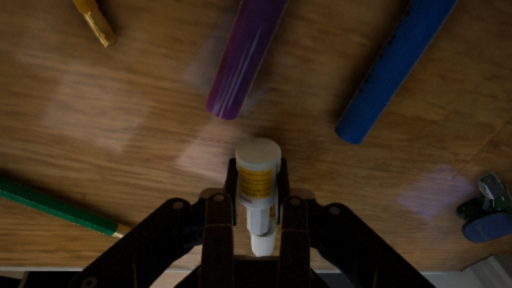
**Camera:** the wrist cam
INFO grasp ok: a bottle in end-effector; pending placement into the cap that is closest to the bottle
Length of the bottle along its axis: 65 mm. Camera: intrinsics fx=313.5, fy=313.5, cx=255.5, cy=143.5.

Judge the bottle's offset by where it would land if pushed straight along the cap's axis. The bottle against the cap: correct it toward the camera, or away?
away
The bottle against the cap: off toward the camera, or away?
toward the camera
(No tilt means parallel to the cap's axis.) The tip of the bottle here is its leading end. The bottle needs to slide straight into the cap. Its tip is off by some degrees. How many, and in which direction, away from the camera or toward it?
5.3 degrees, toward the camera.
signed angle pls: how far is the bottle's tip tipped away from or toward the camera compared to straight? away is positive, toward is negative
-5.3°
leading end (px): (258, 226)
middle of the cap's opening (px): (263, 225)
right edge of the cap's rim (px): (274, 225)
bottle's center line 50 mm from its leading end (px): (258, 169)
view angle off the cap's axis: 34.8°
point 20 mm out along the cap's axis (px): (263, 207)
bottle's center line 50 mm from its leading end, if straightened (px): (258, 175)
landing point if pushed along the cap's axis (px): (258, 233)
